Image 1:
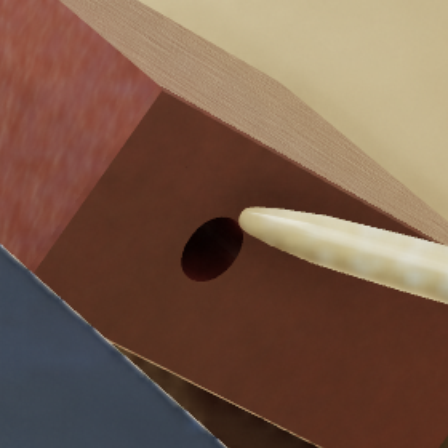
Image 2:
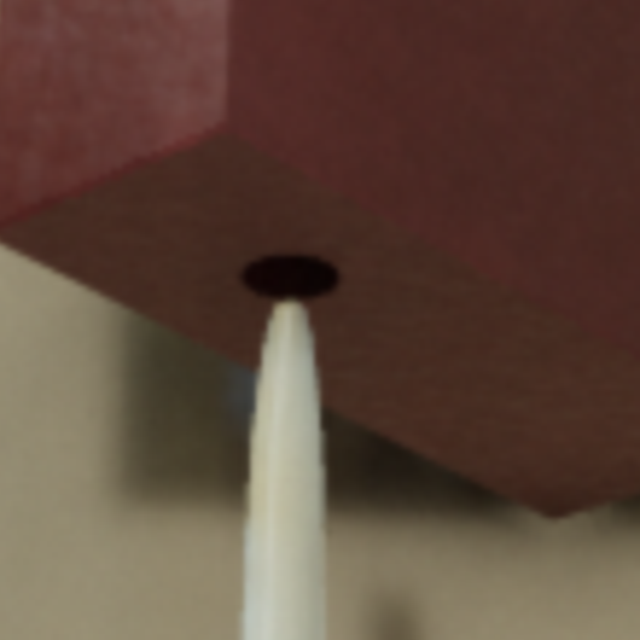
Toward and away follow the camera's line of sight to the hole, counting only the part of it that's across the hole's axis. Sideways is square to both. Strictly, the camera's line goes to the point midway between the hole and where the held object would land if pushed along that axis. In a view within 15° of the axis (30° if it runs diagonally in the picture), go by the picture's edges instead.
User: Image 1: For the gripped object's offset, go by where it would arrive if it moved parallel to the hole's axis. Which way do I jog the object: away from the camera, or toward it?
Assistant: away
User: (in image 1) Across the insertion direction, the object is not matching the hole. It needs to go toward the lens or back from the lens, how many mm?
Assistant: Back from the lens, 7.0 mm.
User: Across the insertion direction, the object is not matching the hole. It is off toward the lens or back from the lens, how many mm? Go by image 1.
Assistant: Toward the lens, 7.0 mm.
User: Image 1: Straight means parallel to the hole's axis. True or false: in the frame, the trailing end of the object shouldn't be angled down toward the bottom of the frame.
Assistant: False
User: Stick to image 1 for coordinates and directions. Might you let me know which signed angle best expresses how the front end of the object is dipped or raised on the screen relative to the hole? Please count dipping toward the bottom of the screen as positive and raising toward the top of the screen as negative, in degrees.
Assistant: +12.7°
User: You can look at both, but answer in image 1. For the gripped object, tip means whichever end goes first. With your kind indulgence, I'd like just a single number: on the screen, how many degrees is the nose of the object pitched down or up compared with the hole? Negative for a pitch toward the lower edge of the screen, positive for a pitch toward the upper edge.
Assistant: -12.7°
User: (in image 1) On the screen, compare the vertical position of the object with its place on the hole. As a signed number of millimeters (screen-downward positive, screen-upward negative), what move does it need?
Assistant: +4.8 mm
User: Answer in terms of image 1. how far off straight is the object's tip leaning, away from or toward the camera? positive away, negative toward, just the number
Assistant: +18.8°
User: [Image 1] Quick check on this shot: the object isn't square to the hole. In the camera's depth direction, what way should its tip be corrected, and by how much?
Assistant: Toward the camera, 18.8°
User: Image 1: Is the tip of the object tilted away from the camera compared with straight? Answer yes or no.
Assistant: yes
